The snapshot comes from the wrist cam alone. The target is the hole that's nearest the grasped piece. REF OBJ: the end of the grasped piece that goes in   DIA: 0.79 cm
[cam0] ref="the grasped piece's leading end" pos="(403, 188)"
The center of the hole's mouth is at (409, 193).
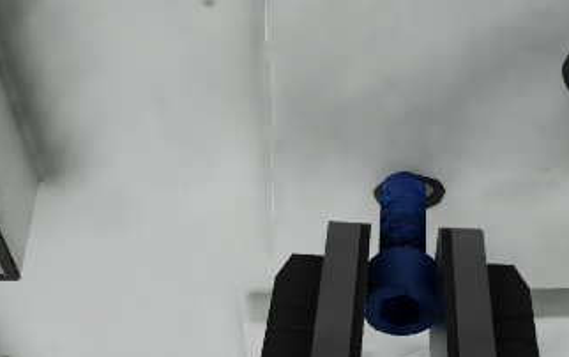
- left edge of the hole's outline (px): (385, 195)
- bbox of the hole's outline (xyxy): [385, 180, 433, 206]
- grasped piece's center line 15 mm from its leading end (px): (402, 250)
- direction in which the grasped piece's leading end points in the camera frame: [-0.02, -0.59, 0.80]
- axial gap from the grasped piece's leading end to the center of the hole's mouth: 1.5 mm
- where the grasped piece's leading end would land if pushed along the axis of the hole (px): (403, 181)

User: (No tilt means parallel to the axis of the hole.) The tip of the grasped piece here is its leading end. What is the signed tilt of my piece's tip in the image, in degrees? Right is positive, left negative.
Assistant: 3°

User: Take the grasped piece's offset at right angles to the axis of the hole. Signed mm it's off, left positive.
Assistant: 1.1 mm

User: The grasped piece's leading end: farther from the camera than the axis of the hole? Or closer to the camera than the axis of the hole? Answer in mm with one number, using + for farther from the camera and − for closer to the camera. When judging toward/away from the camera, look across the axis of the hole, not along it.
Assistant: -4.5

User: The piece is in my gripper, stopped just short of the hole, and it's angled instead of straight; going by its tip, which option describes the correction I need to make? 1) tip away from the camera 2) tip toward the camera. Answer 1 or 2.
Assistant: 2

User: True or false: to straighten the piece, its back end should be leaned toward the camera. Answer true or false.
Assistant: false
